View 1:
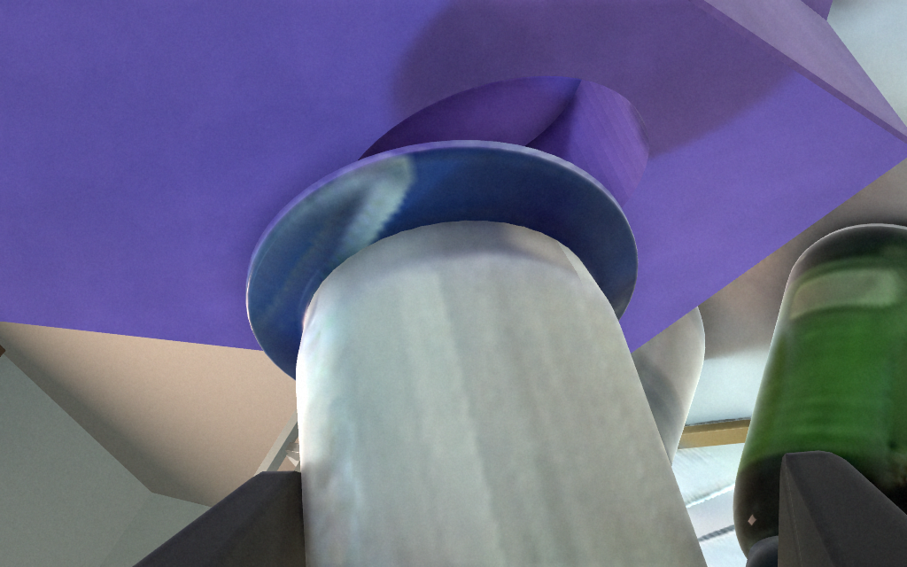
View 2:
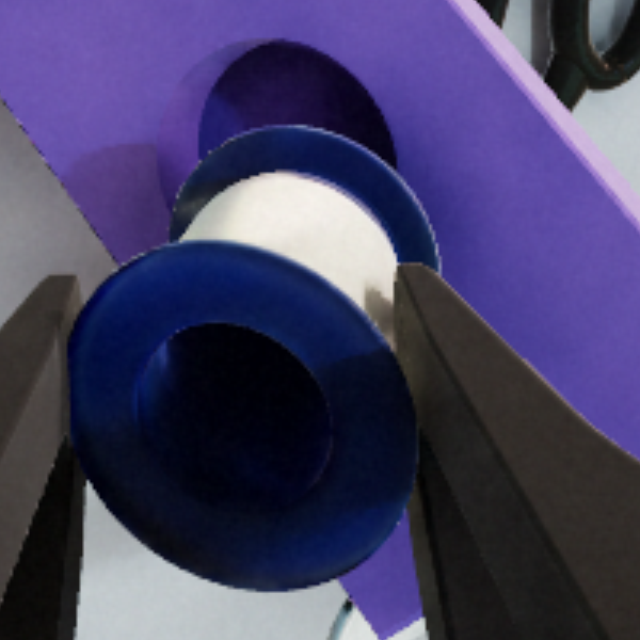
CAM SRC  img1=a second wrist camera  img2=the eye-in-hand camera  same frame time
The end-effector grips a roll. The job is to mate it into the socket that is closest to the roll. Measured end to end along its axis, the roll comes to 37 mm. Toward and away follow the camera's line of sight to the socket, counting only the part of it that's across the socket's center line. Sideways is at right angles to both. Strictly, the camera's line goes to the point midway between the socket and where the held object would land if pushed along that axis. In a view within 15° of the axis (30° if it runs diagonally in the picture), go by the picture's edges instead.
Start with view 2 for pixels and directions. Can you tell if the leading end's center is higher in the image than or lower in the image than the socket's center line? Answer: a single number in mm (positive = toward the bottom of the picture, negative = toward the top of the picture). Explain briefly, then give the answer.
Leading end at [301, 259], socket at [272, 165]
Gap along the axis ≈ 12.6 mm
Pushed straight in, it lands at [329, 241]
Its miss has a component of 93.0 px toward the bottom of the picture
Scale that way ≈ 8.27 px/mm
Offset = 93.0 / 8.27 = 11.2 mm
Final answer: 11.2
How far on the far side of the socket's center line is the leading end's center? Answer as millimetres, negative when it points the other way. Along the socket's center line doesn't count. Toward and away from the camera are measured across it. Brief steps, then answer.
View 2: leading end at [301, 259], socket at [272, 165]
View 1: leading end at [446, 289], socket at [495, 198]
Let g be the gap along the axis, d the offset away from view 2's camera, and s the offset downward in view 2
s ≈ 11.2 mm
In view 2 it looks 0.6 mm out along the axis: 0.31 g + 0.94 d - 0.12 s = 0.6
In view 1 it looks 5.1 mm out along the axis: 0.83 g - 0.22 d - 0.51 s = 5.1
Solving: g = 12.5 mm, d = -2.0 mm
Final answer: -2.0
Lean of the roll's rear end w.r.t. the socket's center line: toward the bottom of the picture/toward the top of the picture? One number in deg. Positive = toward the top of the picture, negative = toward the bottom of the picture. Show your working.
Leading end at [301, 259]
30 mm back along its center line: [244, 380]
If it were straight, that would be at [211, 320]
The difference has a component of 68.6 px toward the bottom of the picture
At about 11.66 px/mm, that's 68.6 / 11.66 = 5.9 mm
Its rear end leans asin(5.9 / 30) = 11° that way, so its leading end points toward the top of the picture
Final answer: -11
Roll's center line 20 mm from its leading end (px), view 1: [497, 521]
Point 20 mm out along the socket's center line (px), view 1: [571, 381]
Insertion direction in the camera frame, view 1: [-0.30, -0.81, 0.50]
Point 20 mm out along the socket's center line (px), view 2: [219, 185]
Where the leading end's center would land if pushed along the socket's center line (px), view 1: [403, 169]
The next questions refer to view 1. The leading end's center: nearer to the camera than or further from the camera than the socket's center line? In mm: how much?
Nearer, 9.2 mm
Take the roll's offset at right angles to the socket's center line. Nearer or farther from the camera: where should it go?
farther
